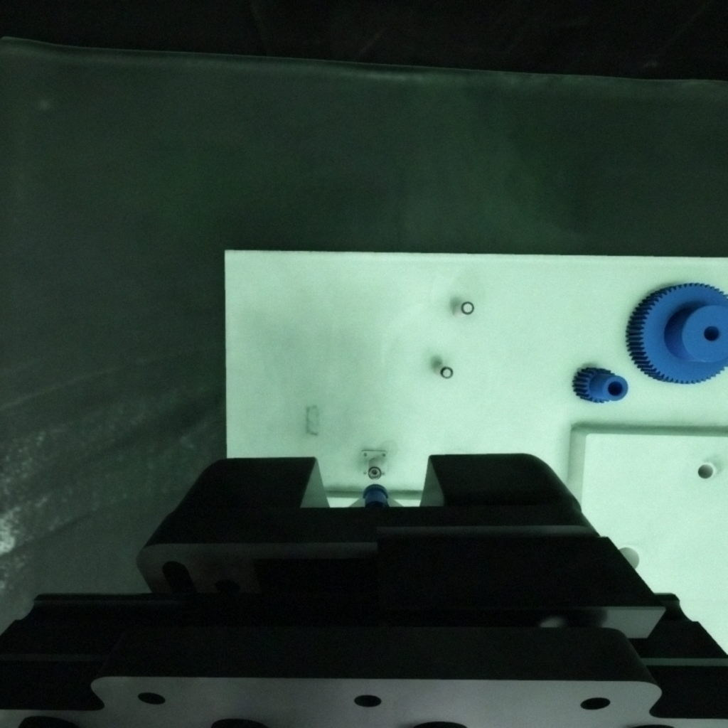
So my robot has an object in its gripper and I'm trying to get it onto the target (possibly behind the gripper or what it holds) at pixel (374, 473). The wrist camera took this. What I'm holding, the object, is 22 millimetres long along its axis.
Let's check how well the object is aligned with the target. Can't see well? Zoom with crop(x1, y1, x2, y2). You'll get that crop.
crop(320, 440, 420, 540)
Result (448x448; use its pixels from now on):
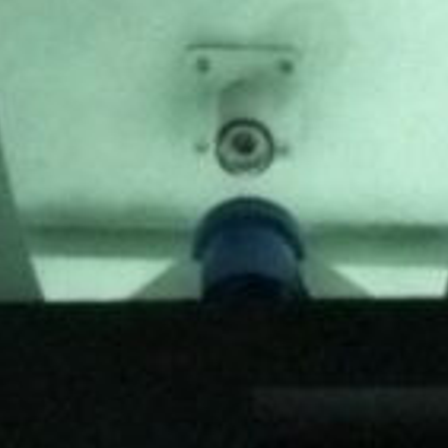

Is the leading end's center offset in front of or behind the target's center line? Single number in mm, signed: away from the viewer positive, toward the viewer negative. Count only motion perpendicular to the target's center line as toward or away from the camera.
4.0

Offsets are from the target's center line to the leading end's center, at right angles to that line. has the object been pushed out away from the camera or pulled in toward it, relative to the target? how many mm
pushed out away from the camera, 4.0 mm

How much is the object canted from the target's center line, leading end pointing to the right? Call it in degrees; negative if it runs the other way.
1

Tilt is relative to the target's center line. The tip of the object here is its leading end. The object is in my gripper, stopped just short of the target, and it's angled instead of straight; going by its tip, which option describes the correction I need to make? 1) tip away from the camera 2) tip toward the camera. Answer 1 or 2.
1

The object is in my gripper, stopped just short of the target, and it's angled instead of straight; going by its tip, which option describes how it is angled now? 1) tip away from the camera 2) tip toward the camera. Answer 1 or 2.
2

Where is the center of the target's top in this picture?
(245, 149)

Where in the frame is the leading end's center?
(248, 246)

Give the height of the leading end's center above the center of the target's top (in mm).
18.2 mm

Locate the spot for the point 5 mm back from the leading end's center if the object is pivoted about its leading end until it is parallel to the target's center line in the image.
(249, 268)

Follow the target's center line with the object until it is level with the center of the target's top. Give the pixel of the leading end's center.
(245, 178)
